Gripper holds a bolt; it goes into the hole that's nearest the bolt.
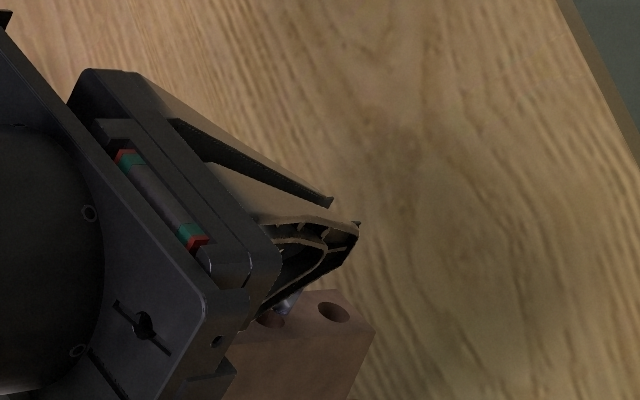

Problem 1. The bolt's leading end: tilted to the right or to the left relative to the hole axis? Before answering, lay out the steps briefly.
Leading end at [279, 309]
10 mm back along its center line: [295, 283]
If it were straight, that would be at [291, 279]
The difference has a component of 4.7 px to the right
At about 3.74 px/mm, that's 4.7 / 3.74 = 1.3 mm
Its rear end leans asin(1.3 / 10) = 7° that way, so its leading end points to the left
Answer: Left
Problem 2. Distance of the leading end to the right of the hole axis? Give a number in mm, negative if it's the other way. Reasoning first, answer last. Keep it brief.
Leading end at [279, 309], hole at [267, 317]
Gap along the axis ≈ 2.3 mm
Pushed straight in, it lands at [276, 316]
Its miss has a component of 7.5 px to the right
Scale that way ≈ 3.7 px/mm
Offset = 7.5 / 3.7 = 2.0 mm
Answer: 2.0
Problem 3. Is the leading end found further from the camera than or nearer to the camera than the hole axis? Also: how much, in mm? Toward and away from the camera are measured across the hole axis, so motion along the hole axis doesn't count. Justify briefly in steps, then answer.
Leading end at [279, 309], hole at [267, 317]
Gap along the axis ≈ 2.3 mm
Pushed straight in, it lands at [276, 316]
Its miss has a component of 4.5 px further from the camera
Scale that way ≈ 1.88 px/mm
Offset = 4.5 / 1.88 = 2.4 mm
Answer: 2.4 mm further
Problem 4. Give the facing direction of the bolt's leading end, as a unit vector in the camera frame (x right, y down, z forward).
[-0.44, 0.73, 0.52]
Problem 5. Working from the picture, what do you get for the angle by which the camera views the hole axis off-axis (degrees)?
60
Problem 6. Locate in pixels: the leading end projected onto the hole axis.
[270, 311]
